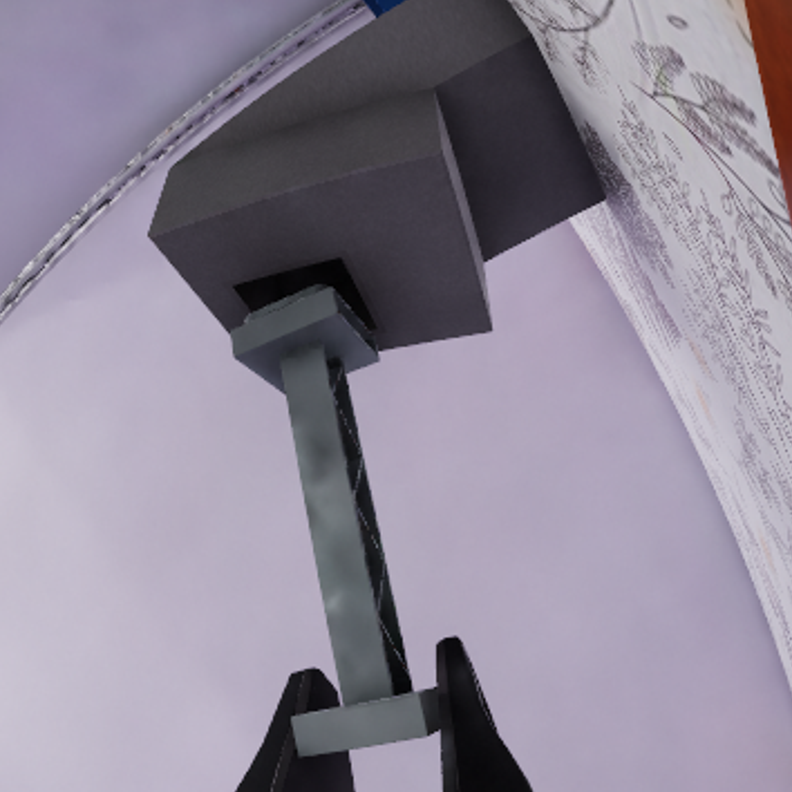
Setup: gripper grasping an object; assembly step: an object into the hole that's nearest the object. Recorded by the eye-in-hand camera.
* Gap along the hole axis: 5 mm
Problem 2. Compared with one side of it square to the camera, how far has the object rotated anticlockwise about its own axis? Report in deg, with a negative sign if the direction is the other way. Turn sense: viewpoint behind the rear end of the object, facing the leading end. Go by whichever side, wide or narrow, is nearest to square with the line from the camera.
+21
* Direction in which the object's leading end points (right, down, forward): [-0.20, -0.94, 0.27]
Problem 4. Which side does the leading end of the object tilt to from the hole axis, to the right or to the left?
Left
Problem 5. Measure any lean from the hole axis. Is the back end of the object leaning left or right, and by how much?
Right, 12°
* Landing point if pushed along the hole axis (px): (303, 306)
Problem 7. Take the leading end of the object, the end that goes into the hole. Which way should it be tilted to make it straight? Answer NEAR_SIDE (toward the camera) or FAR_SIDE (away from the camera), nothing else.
FAR_SIDE
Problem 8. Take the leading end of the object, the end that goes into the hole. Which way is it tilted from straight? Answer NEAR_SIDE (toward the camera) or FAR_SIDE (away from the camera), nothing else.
NEAR_SIDE
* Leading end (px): (302, 319)
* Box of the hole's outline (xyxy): [231, 257, 377, 349]
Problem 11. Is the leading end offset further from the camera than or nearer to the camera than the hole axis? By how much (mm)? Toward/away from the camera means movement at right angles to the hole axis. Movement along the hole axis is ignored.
0 mm
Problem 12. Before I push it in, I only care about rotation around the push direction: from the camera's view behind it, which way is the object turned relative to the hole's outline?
Counterclockwise
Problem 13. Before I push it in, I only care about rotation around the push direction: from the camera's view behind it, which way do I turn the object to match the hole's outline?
Clockwise
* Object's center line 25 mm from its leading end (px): (316, 392)
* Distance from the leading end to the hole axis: 1 mm
